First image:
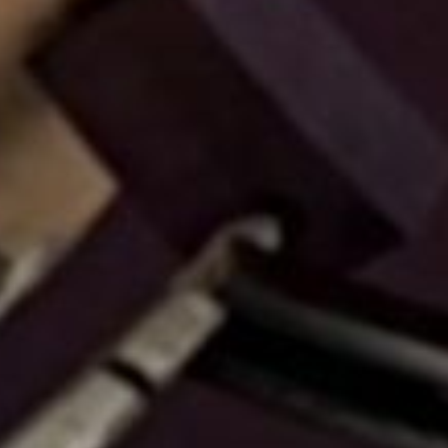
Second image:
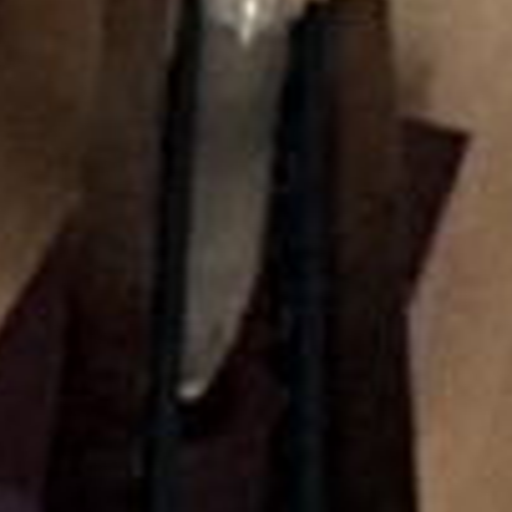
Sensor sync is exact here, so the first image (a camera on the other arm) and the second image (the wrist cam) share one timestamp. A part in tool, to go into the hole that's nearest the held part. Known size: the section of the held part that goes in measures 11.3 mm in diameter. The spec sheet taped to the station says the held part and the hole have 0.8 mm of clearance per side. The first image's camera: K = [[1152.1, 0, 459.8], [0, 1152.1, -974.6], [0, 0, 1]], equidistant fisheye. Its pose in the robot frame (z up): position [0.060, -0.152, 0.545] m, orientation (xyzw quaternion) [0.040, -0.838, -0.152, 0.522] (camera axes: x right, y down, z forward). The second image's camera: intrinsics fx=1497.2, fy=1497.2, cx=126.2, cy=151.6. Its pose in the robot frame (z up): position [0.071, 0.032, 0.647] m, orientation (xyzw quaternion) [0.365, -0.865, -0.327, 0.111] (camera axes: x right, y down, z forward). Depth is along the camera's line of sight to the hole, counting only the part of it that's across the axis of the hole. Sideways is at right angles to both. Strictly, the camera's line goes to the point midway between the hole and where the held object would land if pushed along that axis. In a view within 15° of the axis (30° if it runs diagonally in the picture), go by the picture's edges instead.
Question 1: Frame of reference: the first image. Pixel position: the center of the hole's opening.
[274, 218]

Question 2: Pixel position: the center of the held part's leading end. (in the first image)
[269, 220]

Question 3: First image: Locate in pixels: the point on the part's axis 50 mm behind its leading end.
[206, 292]

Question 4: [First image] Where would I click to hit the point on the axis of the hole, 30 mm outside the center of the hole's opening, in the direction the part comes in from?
[226, 262]

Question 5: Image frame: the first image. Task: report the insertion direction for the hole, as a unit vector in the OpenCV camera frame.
[0.17, 0.59, 0.79]

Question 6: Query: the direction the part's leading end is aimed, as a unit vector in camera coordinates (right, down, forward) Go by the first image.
[0.08, 0.64, 0.77]

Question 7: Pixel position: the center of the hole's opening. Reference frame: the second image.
[187, 399]

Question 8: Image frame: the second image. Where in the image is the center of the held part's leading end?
[188, 385]

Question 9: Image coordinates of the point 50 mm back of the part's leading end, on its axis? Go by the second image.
[231, 79]

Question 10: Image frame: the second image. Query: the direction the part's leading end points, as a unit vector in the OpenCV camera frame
[-0.06, 0.72, 0.69]

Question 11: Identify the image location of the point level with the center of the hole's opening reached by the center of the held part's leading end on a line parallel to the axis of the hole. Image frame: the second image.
[187, 396]

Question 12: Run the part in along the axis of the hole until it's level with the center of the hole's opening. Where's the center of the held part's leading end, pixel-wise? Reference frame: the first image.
[272, 217]

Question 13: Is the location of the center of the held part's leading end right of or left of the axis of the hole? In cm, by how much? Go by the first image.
Left, 0.05 cm

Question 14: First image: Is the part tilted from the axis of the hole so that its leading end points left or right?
Left

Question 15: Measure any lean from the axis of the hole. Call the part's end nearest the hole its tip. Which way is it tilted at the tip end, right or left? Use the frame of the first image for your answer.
left

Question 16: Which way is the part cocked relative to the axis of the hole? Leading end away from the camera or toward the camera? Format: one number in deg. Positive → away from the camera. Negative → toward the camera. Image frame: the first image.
5

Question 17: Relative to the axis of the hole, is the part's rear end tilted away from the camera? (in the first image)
No

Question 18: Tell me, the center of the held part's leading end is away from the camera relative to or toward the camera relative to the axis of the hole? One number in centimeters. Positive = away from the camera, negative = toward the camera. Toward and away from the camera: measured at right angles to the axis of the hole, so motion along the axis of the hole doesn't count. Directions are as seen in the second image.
0.05
